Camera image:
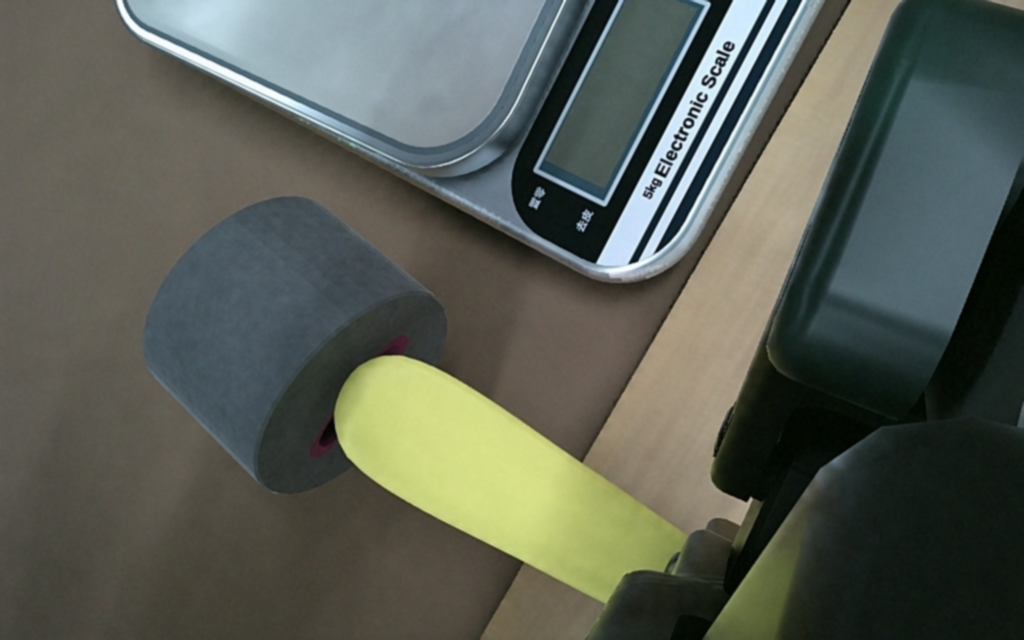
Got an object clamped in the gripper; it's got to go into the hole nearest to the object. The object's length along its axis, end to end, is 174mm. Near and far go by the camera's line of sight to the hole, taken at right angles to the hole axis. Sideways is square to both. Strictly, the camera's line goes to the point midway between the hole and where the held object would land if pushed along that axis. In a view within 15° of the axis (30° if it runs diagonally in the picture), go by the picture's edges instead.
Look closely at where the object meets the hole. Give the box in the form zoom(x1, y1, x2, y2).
zoom(70, 100, 610, 640)
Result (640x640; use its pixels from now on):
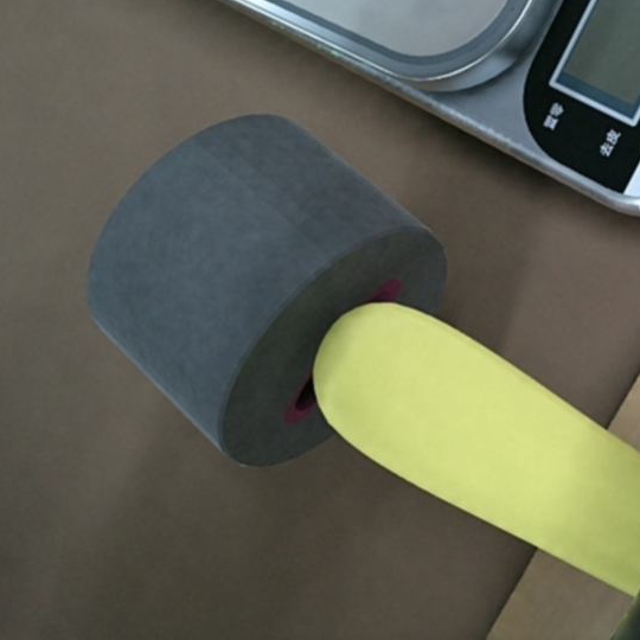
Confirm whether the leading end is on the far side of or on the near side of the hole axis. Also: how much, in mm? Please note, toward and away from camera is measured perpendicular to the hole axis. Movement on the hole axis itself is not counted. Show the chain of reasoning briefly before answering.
Leading end at (324, 340), hole at (343, 351)
Gap along the axis ≈ 3.1 mm
Pushed straight in, it lands at (311, 328)
Its miss has a component of 38.4 px to the near side
Scale that way ≈ 2.71 px/mm
Offset = 38.4 / 2.71 = 14.2 mm
Final answer: 14.2 mm to the near side
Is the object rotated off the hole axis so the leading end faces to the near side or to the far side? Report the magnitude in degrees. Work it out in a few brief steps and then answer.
If it were straight, the object would be seen about 63° from end-on
It's seen about 59° from end-on
Its tail end leans 63 - 59 = 4° to the near side, so its leading end points to the far side
Final answer: 4° to the far side
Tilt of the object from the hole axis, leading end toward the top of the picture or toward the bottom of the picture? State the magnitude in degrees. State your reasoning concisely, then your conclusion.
Leading end at (324, 340)
50 mm back along its center line: (587, 500)
If it were straight, that would be at (559, 552)
The difference has a component of 57.2 px toward the top of the picture
At about 7.19 px/mm, that's 57.2 / 7.19 = 8.0 mm
Its tail end leans asin(8.0 / 50) = 9° that way, so its leading end points toward the bottom of the picture
Final answer: 9° down
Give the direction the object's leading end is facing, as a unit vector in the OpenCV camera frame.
[-0.81, -0.42, 0.41]
